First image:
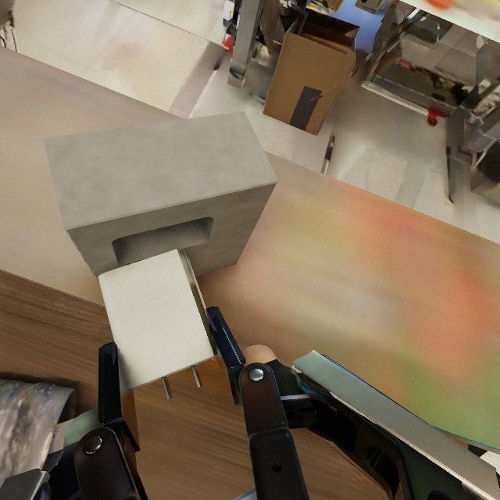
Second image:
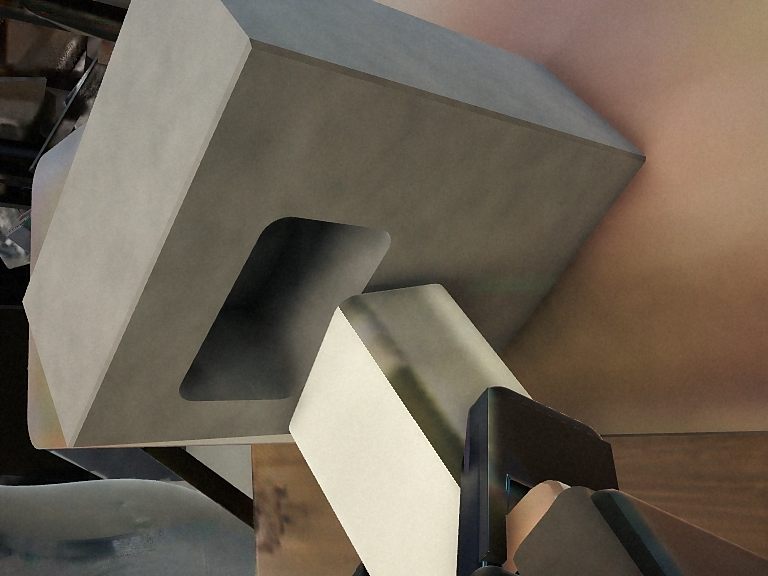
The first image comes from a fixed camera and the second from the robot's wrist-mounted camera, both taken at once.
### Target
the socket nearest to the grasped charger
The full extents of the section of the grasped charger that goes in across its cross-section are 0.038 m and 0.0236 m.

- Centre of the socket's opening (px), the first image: (165, 241)
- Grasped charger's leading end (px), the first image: (146, 267)
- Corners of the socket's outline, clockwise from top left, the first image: (108, 240), (215, 214), (208, 241), (119, 266)
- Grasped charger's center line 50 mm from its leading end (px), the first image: (179, 376)
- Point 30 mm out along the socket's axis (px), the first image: (188, 309)
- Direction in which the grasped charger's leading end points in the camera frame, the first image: [-0.36, -0.89, 0.28]
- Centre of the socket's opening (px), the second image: (284, 317)
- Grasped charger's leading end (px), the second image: (362, 359)
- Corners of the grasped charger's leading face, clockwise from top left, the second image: (336, 293), (446, 277), (384, 412), (283, 436)
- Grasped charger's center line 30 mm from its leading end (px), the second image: (446, 488)
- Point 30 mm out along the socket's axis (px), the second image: (366, 459)
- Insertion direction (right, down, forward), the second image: [-0.46, -0.66, 0.59]
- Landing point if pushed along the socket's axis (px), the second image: (362, 358)
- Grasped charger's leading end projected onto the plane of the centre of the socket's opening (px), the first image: (146, 266)
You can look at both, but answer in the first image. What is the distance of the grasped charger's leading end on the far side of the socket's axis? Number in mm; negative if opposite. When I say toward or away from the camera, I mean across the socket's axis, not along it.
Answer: 21
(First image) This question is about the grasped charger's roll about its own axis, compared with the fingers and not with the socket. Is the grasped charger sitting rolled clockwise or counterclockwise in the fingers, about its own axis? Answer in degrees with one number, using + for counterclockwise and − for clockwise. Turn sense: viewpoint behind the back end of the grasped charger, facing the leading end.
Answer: 9
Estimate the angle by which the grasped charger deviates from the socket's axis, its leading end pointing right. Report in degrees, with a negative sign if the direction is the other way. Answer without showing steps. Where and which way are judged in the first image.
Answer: 0
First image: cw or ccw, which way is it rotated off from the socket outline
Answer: ccw
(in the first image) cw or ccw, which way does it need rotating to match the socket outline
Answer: cw
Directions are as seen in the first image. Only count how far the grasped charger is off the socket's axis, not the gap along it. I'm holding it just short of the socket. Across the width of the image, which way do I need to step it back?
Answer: To the right.
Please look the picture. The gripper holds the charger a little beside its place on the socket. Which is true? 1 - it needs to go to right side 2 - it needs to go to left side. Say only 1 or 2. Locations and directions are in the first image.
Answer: 1
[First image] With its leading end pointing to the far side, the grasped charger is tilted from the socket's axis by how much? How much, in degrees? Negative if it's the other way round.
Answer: -1
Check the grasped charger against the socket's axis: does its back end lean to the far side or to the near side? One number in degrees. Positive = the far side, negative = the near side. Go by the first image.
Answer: 1
